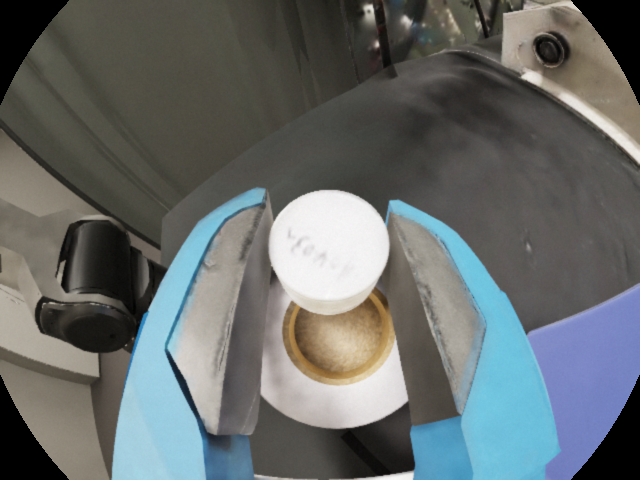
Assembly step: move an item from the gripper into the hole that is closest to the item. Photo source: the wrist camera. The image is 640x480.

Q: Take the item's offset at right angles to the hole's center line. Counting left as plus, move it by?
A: -4.2 mm
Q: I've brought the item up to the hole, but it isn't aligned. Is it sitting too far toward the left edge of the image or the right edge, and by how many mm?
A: The left edge, 4.2 mm
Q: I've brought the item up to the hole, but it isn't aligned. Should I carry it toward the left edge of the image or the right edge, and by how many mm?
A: The right edge, 4.2 mm
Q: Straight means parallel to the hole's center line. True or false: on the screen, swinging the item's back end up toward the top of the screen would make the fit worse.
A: True
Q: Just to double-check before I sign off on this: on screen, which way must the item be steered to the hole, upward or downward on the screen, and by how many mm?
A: Downward, 26.9 mm
